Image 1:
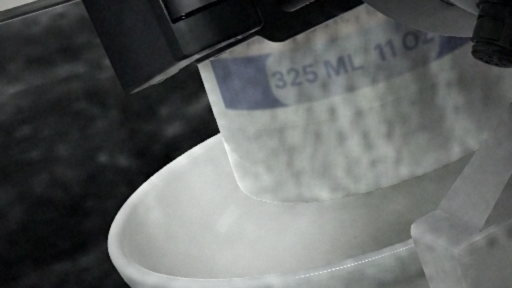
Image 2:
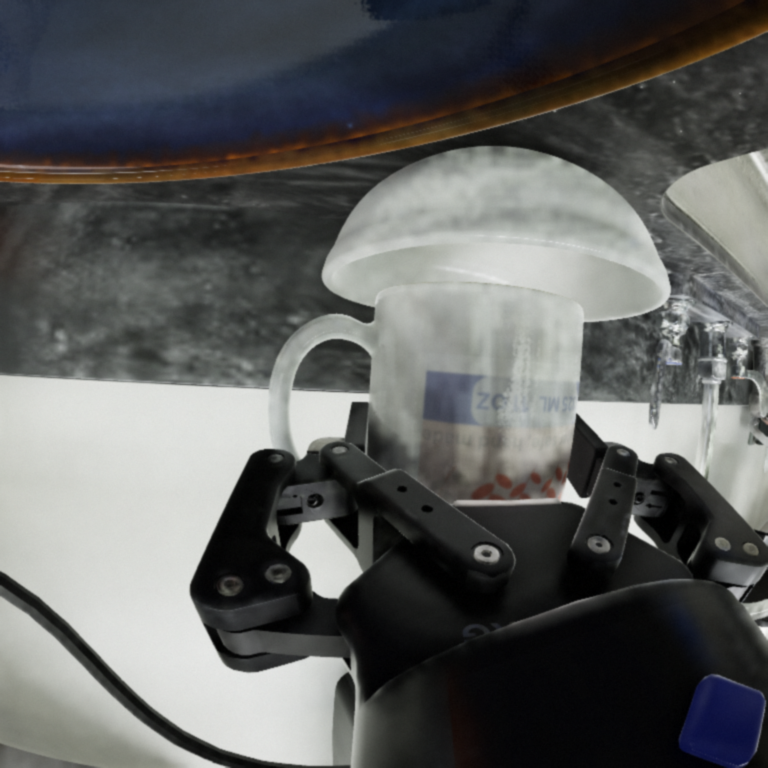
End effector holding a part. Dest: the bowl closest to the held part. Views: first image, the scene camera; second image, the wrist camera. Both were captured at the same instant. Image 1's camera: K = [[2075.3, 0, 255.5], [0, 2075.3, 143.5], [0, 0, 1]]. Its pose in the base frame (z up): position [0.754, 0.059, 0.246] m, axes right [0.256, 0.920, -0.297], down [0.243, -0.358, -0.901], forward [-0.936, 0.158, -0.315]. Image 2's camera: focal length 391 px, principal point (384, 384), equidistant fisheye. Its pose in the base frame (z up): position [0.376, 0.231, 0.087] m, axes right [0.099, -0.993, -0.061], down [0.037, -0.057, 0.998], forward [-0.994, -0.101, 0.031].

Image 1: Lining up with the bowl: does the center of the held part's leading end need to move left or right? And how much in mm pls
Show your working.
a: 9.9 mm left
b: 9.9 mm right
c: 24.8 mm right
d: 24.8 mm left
Leading end at (380, 142), bowl at (349, 161)
Gap along the axis ≈ 3.9 mm
Pushed straight in, it lands at (384, 154)
Its miss has a component of 36.1 px right
Scale that way ≈ 3.63 px/mm
Offset = 36.1 / 3.63 = 9.9 mm
=> a

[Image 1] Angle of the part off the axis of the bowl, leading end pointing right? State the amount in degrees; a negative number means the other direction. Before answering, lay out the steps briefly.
Leading end at (380, 142)
30 mm back along its center line: (348, 40)
If it were straight, that would be at (349, 41)
The difference has a component of 0.5 px left
At about 3.71 px/mm, that's 0.5 / 3.71 = 0.1 mm
Its rear end leans asin(0.1 / 30) = 0° that way
=> 0

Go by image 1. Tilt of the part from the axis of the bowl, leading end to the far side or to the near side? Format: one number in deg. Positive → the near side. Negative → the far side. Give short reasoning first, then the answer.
Leading end at (380, 142)
30 mm back along its center line: (348, 40)
If it were straight, that would be at (349, 41)
The difference has a component of 1.3 px to the far side
At about 1.05 px/mm, that's 1.3 / 1.05 = 1.2 mm
Its rear end leans asin(1.2 / 30) = 2° that way, so its leading end points to the near side
=> 2

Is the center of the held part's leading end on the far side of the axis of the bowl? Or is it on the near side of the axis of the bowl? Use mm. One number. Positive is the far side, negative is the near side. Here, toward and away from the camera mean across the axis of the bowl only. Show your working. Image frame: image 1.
Image 1: leading end at (380, 142), bowl at (349, 161)
Image 2: leading end at (479, 302), bowl at (496, 297)
Let g be the gap along the axis, d the offset away from image 1's camera, and s the offset to the right in image 1
s ≈ 9.9 mm
In image 1 it looks 2.6 mm out along the axis: 0.94 g + 0.34 d = 2.6
In image 2 it looks -6.4 mm across the axis (right is positive): -0.56 d - 0.83 s = -6.4
Solving: g = 3.9 mm, d = -3.2 mm
=> -3.2

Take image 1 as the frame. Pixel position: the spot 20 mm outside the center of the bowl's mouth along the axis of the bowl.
(328, 96)

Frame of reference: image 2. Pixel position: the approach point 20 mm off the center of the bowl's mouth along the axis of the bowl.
(494, 345)

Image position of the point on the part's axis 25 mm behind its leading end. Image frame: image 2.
(475, 365)

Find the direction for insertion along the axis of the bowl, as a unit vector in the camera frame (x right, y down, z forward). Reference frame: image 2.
[0.06, -1.00, -0.03]

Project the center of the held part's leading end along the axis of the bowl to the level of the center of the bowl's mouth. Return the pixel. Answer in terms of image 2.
(480, 292)
